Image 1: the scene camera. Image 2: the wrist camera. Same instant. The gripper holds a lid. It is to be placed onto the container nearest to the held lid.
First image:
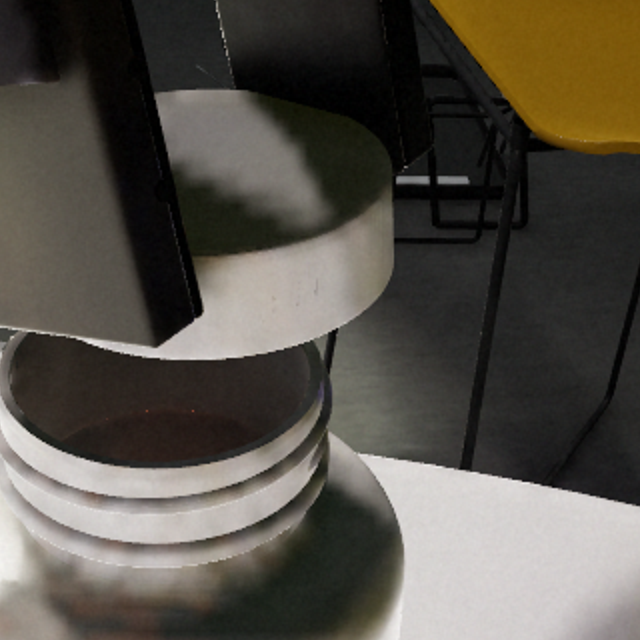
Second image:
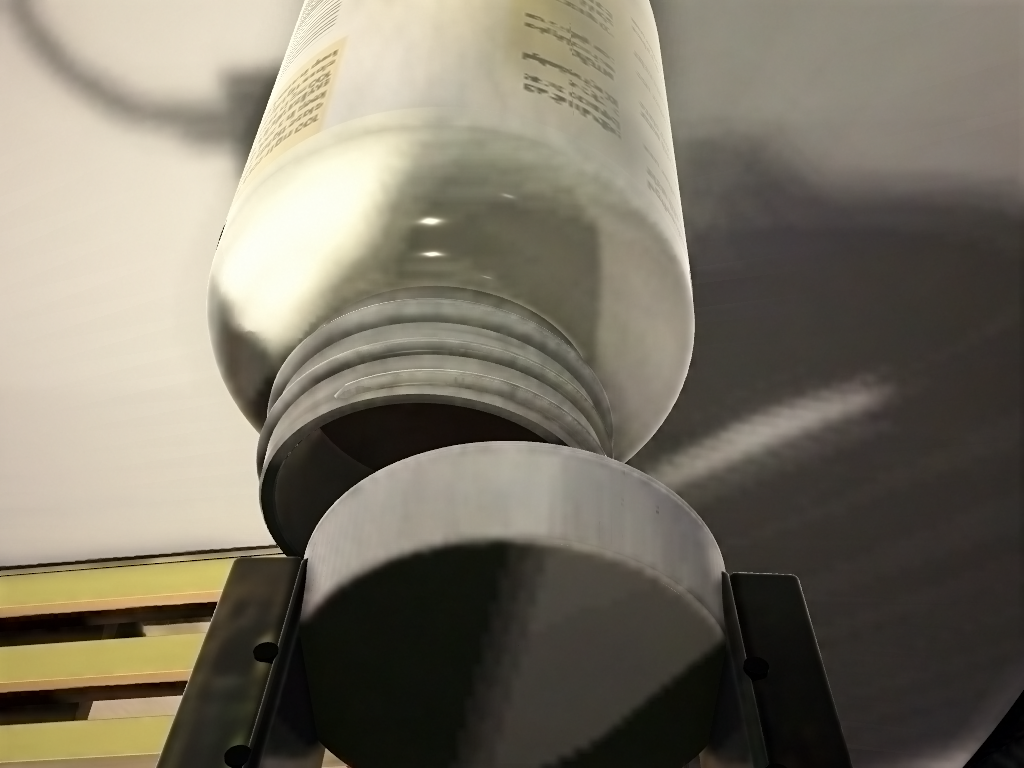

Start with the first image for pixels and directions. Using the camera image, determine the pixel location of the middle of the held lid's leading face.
[208, 259]

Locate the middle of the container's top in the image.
[160, 366]

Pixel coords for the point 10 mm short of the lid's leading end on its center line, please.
[202, 175]

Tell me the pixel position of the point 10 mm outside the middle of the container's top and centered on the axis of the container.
[157, 288]

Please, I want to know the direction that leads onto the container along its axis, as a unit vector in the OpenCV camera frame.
[-0.08, 0.79, 0.61]

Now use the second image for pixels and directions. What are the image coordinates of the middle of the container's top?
[431, 515]

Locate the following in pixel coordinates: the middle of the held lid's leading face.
[513, 594]

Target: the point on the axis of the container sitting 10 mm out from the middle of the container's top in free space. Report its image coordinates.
[422, 596]

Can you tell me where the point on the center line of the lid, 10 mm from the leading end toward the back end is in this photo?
[510, 681]

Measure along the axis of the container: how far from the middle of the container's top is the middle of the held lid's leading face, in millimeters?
9.3 mm

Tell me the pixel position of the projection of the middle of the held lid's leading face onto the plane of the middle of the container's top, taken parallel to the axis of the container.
[516, 518]

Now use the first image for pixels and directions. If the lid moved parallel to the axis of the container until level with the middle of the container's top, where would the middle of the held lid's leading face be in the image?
[208, 331]

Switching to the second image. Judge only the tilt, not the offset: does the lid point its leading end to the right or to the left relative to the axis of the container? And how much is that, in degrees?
0.0 degrees

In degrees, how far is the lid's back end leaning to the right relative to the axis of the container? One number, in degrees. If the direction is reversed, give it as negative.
0.0

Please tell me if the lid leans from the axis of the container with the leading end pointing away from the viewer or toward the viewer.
away

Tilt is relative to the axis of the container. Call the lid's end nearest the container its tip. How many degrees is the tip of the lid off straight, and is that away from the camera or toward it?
3.8°, away from the camera

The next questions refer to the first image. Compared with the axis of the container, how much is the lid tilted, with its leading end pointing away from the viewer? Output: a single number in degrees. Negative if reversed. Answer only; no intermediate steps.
-2.5
